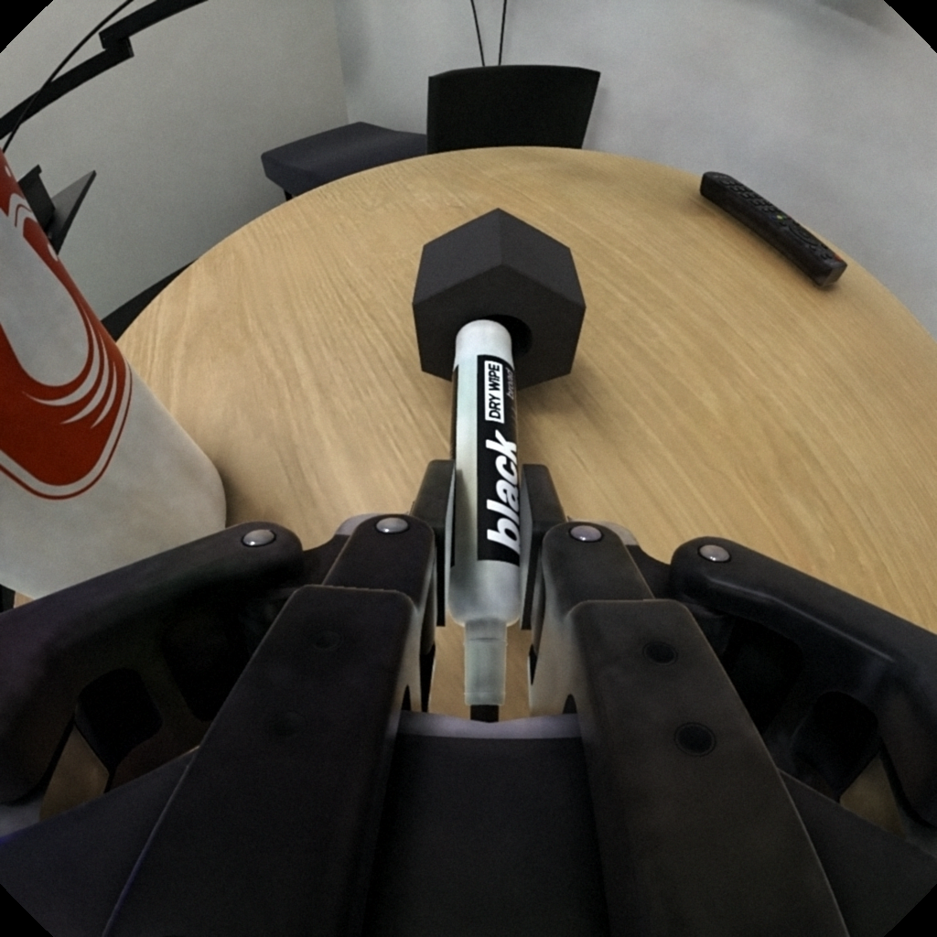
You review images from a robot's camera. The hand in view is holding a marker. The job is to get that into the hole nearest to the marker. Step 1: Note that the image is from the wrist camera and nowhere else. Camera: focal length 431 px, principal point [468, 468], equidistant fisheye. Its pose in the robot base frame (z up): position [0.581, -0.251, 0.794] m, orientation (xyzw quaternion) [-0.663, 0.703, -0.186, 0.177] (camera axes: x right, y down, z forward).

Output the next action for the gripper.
Tilt the marker's tail end 5 degrees further from the camera, pivoting on its leading end. Shift the marker 5.0 mm to the right and 1.9 mm further from the camera. Then push it straight in.
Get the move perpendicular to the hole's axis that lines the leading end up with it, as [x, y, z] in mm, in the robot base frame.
[-0.4, -5.1, -1.7]
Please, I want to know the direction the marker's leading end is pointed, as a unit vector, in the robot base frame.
[0.99, -0.08, -0.08]
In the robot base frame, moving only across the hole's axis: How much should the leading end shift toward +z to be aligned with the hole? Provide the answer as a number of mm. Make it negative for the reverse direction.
-1.7
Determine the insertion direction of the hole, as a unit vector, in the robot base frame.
[1.00, -0.08, 0.00]
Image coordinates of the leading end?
[483, 340]
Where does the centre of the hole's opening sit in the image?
[498, 340]
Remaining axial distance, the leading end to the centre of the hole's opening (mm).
2.0 mm
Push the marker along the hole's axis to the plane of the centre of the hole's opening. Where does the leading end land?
[483, 337]
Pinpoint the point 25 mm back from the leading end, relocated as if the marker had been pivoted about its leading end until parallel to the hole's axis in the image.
[483, 397]
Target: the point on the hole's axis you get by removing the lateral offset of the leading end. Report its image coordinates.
[498, 344]
